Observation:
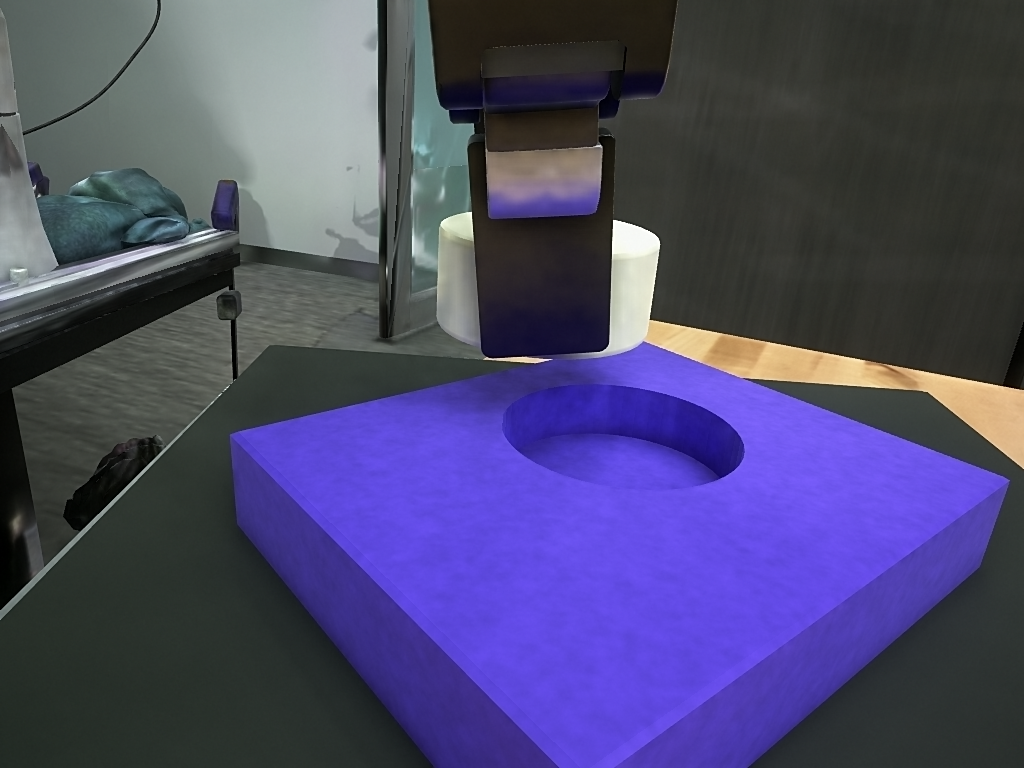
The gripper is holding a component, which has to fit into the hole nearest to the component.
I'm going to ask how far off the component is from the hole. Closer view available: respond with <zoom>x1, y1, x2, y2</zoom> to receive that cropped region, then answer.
<zoom>290, 130, 860, 700</zoom>
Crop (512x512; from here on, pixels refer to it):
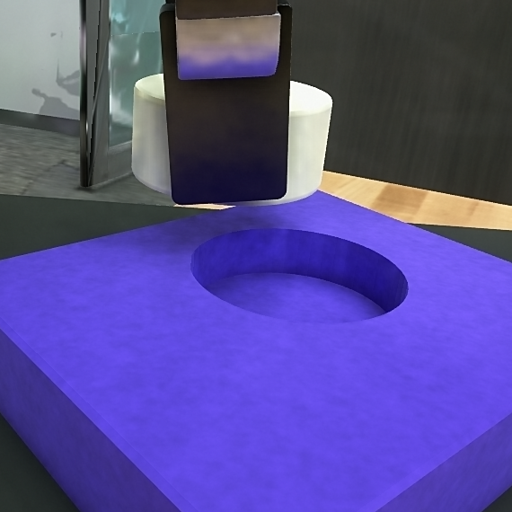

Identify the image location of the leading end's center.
(226, 174)

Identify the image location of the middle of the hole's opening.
(297, 268)

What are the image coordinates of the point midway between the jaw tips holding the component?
(218, 150)

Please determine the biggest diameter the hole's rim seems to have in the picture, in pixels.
220

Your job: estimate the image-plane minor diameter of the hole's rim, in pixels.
91

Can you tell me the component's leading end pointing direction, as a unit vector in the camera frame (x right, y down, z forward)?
[-0.07, 0.92, 0.38]

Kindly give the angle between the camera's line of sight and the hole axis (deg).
66

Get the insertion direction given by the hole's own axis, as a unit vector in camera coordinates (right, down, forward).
[-0.06, 0.93, 0.37]

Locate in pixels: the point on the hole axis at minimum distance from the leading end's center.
(305, 207)

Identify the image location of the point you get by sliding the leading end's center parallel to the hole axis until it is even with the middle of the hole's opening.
(221, 230)

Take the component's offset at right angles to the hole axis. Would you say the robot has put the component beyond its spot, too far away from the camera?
Yes

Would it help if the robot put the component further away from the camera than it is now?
No

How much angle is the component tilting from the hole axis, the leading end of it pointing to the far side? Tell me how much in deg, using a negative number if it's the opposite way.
0

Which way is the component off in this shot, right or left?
It's off to the left.

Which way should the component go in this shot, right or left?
It should go right.
